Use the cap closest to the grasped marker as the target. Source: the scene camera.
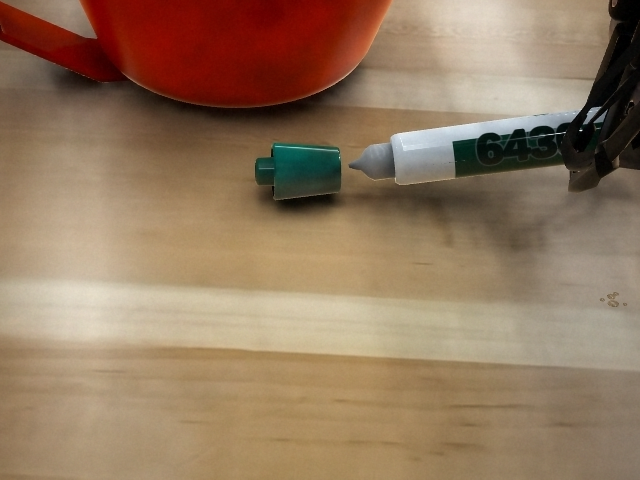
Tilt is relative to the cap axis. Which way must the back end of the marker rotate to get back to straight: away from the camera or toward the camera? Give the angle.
Away from the camera, 5.7°
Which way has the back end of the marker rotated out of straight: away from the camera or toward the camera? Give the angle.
Toward the camera, 5.7°
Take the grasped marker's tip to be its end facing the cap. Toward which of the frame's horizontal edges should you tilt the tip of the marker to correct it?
Toward the top edge
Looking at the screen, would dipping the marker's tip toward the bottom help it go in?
No
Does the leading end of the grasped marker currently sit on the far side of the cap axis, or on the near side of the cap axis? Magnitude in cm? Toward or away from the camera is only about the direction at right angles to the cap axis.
Unclear from this view: probably between 1.20 cm to the near side and 0.10 cm to the far side. A closer look or another angle would help.
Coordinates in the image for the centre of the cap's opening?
(338, 169)
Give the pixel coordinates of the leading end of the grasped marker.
(348, 165)
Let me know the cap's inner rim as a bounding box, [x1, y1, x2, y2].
[336, 148, 341, 190]
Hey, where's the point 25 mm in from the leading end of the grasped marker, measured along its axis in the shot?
(422, 156)
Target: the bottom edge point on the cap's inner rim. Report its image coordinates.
(339, 190)
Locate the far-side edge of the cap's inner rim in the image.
(336, 169)
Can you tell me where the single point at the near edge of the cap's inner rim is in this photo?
(341, 169)
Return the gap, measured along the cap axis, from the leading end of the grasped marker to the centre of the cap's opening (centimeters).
0.32 cm
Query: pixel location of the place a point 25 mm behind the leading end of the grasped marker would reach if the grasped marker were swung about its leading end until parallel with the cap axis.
(422, 163)
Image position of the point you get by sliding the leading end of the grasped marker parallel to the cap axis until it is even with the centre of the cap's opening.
(339, 166)
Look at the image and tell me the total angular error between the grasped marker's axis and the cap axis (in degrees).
8.0°
